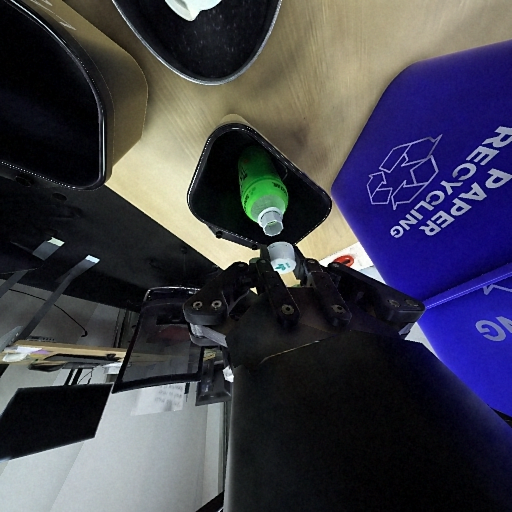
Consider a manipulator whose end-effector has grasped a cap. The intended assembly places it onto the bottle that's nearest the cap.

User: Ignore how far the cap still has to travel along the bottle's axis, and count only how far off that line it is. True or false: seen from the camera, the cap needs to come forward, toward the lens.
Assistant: True

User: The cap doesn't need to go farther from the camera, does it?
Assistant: No, it doesn't.

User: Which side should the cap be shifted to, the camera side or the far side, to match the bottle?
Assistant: The camera side, 5.2 mm.

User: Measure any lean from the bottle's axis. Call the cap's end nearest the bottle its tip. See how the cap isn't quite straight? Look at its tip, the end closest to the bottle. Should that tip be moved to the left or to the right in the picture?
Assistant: Left
